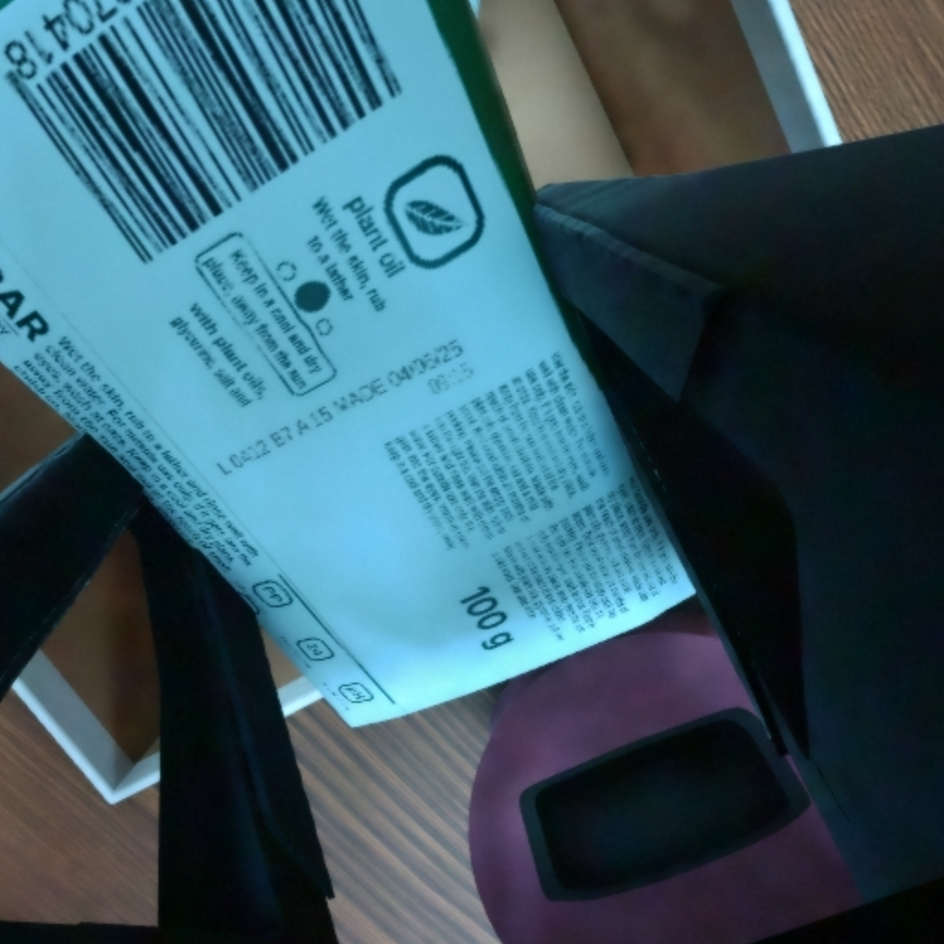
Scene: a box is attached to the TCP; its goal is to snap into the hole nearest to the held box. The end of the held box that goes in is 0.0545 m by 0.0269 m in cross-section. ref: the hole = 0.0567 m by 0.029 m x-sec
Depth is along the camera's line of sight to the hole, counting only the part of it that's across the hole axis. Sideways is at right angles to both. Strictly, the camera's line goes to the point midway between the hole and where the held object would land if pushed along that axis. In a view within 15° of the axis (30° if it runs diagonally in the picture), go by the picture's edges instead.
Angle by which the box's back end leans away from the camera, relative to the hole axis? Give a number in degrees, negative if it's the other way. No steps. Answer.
12

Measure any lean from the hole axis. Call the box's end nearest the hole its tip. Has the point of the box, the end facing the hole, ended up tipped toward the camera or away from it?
Toward the camera

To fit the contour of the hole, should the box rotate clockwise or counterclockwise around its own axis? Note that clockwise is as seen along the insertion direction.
Counterclockwise

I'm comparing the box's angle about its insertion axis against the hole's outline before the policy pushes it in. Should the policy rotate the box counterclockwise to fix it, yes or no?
Yes.

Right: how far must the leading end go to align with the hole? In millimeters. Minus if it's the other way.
6

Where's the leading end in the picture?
(508, 624)

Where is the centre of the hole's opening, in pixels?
(653, 804)

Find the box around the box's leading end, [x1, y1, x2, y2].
[358, 523, 698, 732]

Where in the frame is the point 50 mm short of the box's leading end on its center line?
(329, 337)

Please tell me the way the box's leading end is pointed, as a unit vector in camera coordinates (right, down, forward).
[0.45, 0.70, 0.56]

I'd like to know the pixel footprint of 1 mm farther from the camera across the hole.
4.2

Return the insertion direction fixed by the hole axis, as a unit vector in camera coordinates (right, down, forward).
[0.39, 0.58, 0.72]

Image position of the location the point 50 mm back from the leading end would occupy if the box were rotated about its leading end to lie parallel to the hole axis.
(344, 369)

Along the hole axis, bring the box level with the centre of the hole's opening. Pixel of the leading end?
(627, 808)

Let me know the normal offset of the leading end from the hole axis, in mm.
6 mm
